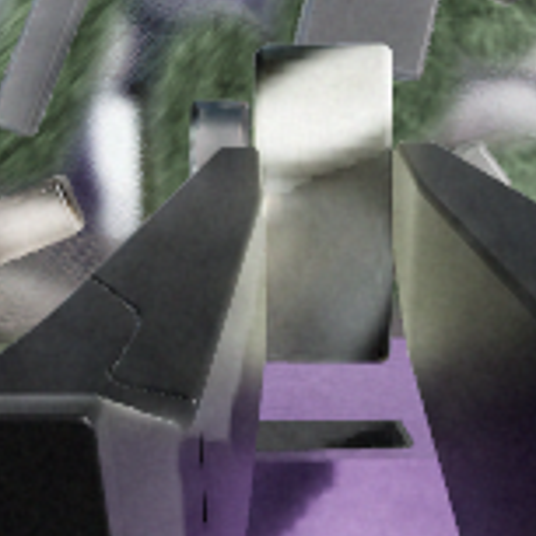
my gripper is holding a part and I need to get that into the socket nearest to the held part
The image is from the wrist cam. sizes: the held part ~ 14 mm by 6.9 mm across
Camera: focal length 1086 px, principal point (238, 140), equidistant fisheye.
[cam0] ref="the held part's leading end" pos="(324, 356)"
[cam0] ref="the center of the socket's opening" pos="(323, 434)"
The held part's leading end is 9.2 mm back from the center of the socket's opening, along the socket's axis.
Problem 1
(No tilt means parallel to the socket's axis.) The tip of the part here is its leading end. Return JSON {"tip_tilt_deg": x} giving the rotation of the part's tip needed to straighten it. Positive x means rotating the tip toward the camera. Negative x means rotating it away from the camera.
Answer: {"tip_tilt_deg": 5}
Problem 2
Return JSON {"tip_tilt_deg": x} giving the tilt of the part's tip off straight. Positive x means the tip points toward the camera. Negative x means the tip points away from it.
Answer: {"tip_tilt_deg": -5}
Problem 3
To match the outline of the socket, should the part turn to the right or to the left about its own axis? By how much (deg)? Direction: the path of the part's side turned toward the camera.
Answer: 8° right
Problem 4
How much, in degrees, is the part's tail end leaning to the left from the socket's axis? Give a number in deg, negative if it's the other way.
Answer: 1
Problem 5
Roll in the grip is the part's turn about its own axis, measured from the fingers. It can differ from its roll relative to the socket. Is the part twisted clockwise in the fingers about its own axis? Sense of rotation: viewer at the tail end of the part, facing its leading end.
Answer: yes
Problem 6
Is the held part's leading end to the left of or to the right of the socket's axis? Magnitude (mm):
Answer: 0 mm
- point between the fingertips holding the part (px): (312, 194)
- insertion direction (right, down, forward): [-0.01, 1.00, 0.03]
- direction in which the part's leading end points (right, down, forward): [0.02, 0.99, 0.11]
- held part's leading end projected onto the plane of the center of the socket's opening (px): (322, 438)
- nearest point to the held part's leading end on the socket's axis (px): (325, 353)
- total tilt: 5°
